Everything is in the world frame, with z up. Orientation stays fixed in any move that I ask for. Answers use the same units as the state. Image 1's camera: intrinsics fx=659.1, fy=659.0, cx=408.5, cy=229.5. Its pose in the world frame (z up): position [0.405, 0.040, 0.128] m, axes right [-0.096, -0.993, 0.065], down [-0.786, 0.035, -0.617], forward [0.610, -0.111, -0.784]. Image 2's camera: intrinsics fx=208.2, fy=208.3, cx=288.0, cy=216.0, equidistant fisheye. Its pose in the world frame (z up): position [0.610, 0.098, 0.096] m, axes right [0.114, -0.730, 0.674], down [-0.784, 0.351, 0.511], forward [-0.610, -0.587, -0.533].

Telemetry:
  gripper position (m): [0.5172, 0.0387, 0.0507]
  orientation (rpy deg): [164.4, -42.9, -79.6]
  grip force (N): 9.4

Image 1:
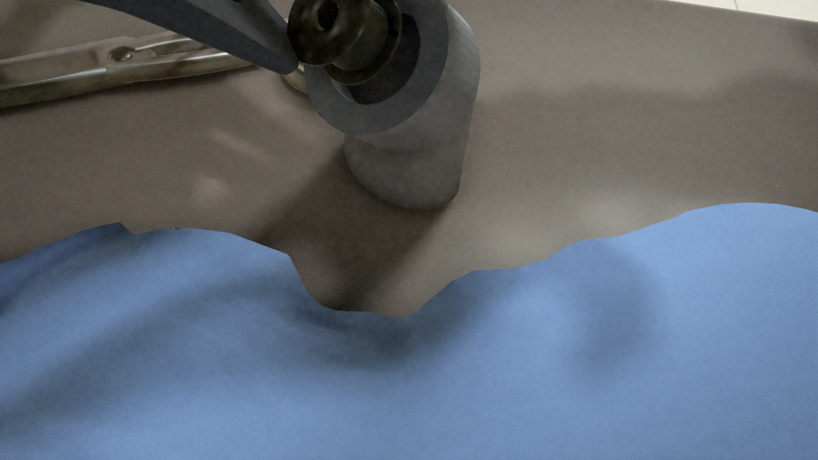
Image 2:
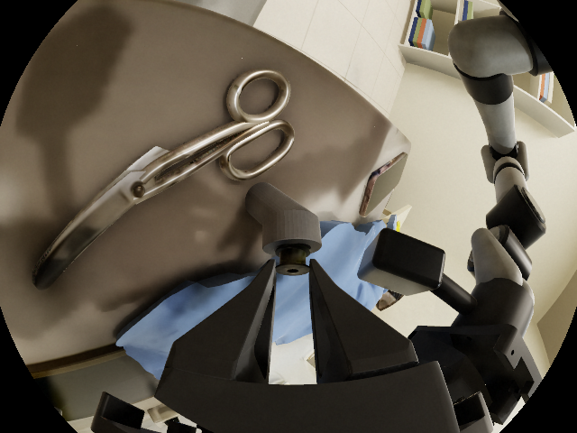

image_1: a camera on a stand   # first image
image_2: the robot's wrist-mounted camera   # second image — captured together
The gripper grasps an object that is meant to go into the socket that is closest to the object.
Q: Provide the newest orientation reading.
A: [164.4, -42.9, -79.6]

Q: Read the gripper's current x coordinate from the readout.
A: 0.5172 m

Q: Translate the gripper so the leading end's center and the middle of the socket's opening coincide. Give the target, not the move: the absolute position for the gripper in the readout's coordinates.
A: [0.5160, 0.0365, 0.0481]

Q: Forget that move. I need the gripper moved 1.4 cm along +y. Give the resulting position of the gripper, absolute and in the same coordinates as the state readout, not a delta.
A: [0.5172, 0.0527, 0.0507]
